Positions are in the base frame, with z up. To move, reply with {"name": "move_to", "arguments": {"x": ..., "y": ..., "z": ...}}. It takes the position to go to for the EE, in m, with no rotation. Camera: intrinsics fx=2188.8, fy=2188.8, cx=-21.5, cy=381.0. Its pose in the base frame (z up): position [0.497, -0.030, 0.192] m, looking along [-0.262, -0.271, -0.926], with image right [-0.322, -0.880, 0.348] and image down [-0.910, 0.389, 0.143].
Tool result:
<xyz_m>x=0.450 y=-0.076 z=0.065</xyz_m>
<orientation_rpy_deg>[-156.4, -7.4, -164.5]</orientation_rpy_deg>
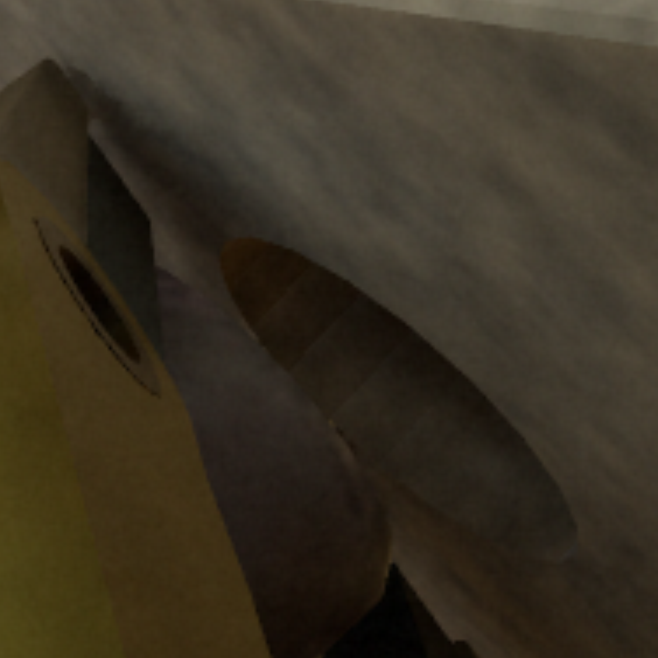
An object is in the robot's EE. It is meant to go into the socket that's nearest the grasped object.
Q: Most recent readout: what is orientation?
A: [-156.4, -7.4, -164.5]
